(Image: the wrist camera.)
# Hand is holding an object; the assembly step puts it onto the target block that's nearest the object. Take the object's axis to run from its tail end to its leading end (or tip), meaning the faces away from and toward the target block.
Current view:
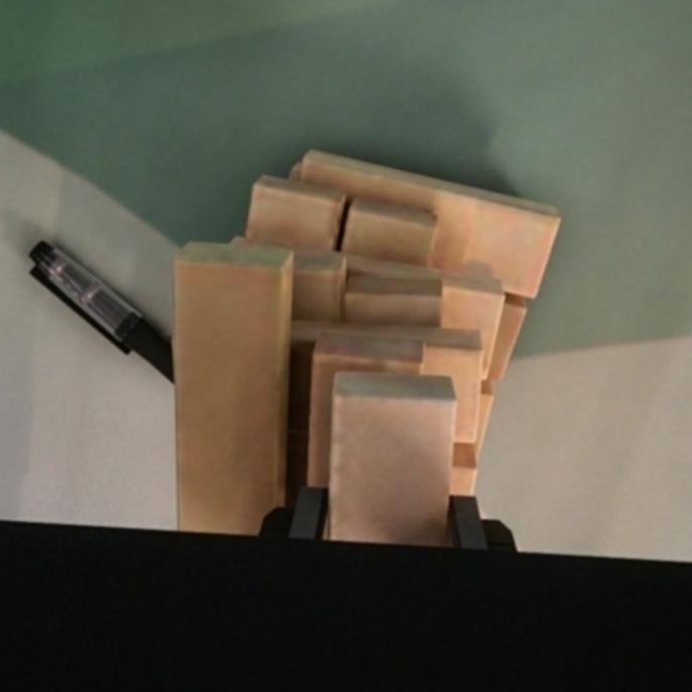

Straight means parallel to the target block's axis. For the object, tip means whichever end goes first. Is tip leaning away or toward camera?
away
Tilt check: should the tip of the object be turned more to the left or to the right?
right
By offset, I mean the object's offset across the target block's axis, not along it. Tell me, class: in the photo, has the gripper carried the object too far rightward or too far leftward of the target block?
It has carried it too far rightward.
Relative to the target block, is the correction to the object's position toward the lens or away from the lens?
Away from the lens
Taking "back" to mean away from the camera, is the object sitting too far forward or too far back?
too far forward
